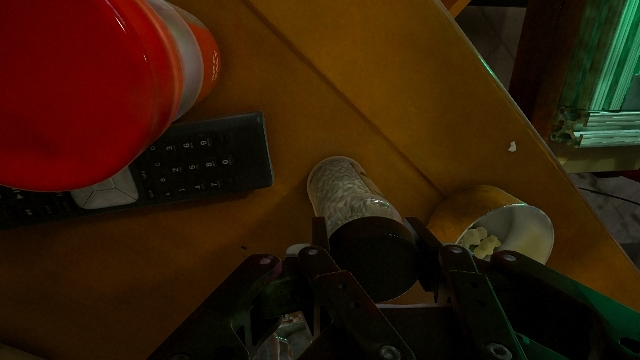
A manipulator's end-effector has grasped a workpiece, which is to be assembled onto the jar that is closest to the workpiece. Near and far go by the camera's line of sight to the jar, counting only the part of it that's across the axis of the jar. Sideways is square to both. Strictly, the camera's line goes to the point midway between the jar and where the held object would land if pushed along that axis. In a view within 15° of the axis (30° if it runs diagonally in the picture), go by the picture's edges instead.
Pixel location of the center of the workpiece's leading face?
(369, 252)

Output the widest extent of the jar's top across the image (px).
82

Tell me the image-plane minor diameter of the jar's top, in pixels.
67

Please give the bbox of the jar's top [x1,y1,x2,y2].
[323, 200, 404, 271]

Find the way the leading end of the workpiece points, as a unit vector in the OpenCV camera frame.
[-0.03, -0.50, 0.87]

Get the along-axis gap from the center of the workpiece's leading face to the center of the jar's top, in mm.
12.4

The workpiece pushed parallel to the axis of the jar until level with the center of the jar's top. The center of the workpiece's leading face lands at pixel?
(362, 238)

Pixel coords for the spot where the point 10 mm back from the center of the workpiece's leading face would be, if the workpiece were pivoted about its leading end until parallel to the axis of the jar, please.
(375, 265)

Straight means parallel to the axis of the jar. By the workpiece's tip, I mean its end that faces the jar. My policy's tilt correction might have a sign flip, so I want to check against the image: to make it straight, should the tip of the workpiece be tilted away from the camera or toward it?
The tip should be tilted away from the camera.

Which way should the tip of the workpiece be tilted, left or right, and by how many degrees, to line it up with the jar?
Left, 10.1 degrees
